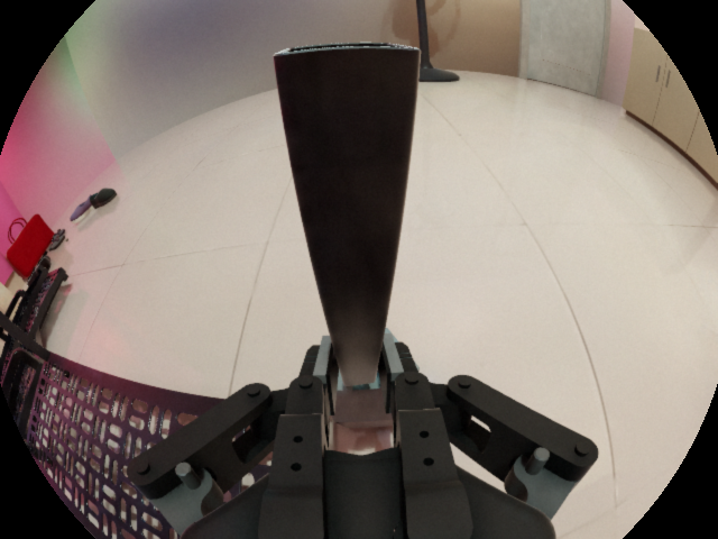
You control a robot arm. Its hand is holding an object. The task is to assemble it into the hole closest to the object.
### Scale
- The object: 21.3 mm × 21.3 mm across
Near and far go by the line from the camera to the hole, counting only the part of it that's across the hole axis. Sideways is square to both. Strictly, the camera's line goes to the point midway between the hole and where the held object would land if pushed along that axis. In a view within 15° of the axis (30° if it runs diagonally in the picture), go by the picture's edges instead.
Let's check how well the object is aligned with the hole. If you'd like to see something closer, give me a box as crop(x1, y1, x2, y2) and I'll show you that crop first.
crop(300, 290, 420, 410)
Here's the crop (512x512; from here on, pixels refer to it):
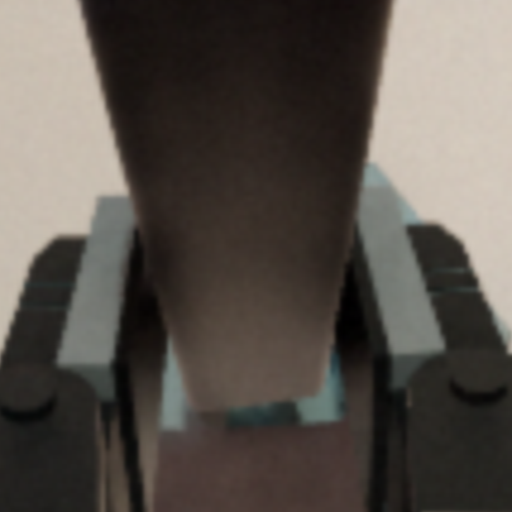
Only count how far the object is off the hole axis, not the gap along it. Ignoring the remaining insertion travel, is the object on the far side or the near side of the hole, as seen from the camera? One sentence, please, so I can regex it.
It is on the near side.
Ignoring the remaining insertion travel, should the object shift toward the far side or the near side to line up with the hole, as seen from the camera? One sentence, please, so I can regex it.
It should shift toward the far side.
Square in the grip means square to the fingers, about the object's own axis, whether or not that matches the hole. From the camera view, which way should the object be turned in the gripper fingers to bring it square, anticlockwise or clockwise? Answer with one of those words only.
clockwise
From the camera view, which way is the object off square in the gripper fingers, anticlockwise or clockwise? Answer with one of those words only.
anticlockwise
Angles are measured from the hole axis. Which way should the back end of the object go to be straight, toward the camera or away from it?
Away from the camera, by 4°.
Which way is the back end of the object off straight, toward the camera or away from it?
Toward the camera, by 4°.
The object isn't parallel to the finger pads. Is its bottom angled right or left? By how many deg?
0°
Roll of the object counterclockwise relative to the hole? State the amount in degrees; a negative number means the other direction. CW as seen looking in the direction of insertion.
6
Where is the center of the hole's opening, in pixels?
(270, 355)
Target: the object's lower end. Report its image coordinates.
(248, 340)
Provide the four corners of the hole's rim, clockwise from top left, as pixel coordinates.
(197, 293), (339, 282), (349, 420), (198, 429)
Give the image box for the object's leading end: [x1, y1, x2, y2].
[173, 269, 326, 413]
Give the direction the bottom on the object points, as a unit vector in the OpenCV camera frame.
[0.01, 0.62, 0.78]
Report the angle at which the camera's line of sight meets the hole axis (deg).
18°
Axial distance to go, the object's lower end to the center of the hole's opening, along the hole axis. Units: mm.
Hard to tell from this far: roughly 15 to 36 mm. A closer look would help.
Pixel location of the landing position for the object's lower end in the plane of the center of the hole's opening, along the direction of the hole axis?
(265, 378)
